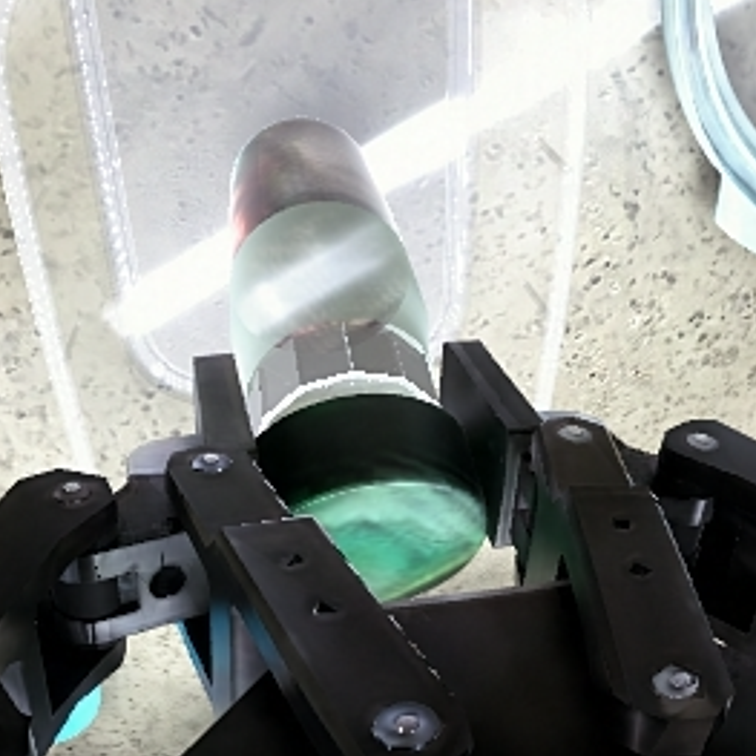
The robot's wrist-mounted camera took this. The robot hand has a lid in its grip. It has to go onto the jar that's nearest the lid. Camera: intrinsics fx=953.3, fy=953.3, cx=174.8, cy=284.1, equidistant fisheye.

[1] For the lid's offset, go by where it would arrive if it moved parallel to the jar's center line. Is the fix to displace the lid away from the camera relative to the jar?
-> Yes

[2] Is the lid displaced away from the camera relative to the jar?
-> No

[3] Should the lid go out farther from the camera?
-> Yes

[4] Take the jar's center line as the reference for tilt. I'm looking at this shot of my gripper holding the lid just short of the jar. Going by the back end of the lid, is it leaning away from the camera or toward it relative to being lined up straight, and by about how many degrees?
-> Away from the camera, 9°

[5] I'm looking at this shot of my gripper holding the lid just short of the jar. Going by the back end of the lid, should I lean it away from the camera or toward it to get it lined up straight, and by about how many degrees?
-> Toward the camera, 9°

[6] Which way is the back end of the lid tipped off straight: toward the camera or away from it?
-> The back end is tipped away from the camera.
